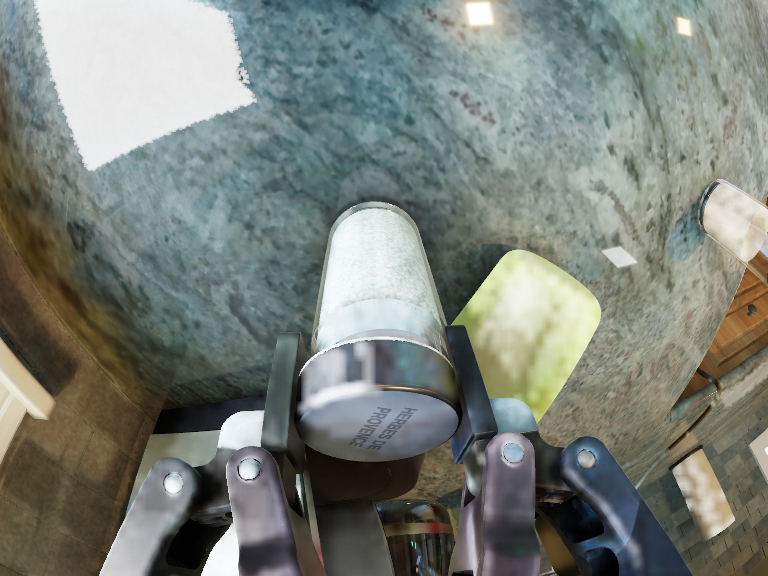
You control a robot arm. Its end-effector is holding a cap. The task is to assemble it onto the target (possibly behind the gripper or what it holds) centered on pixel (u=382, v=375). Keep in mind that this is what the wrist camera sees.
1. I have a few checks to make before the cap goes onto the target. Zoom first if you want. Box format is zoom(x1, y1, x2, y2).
zoom(250, 240, 510, 500)
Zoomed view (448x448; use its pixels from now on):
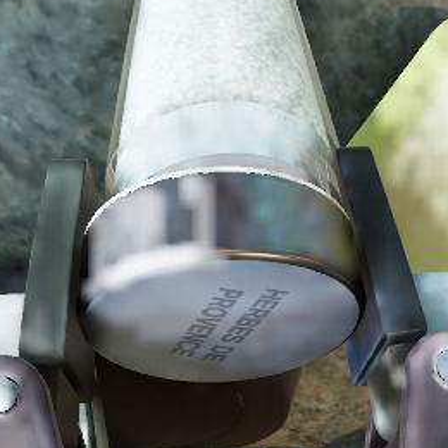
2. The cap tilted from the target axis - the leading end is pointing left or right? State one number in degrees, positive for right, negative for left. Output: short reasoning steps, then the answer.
Leading end at [218, 255]
10 mm back along its center line: [220, 307]
If it were straight, that would be at [221, 305]
The difference has a component of 0.5 px left
At about 6.48 px/mm, that's 0.5 / 6.48 = 0.1 mm
Its rear end leans asin(0.1 / 10) = 1° that way, so its leading end points right
Answer: 1
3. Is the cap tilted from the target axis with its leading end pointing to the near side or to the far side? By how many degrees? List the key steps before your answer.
Leading end at [218, 255]
10 mm back along its center line: [220, 307]
If it were straight, that would be at [221, 305]
The difference has a component of 2.0 px to the far side
At about 3.32 px/mm, that's 2.0 / 3.32 = 0.6 mm
Its rear end leans asin(0.6 / 10) = 3° that way, so its leading end points to the near side
Answer: 3 degrees to the near side
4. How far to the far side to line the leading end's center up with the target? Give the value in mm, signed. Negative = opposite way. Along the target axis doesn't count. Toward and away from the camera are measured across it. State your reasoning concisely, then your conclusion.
Leading end at [218, 255], target at [228, 233]
Gap along the axis ≈ 4.3 mm
Pushed straight on, it lands at [217, 235]
Its miss has a component of 0.6 px to the far side
Scale that way ≈ 3.64 px/mm
Offset = 0.6 / 3.64 = 0.2 mm
Answer: -0.2
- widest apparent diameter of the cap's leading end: 269 px
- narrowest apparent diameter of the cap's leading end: 151 px
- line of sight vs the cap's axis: 57 degrees
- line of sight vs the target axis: 51 degrees
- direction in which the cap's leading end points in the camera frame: [-0.05, -0.63, 0.77]
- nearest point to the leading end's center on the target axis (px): [230, 253]
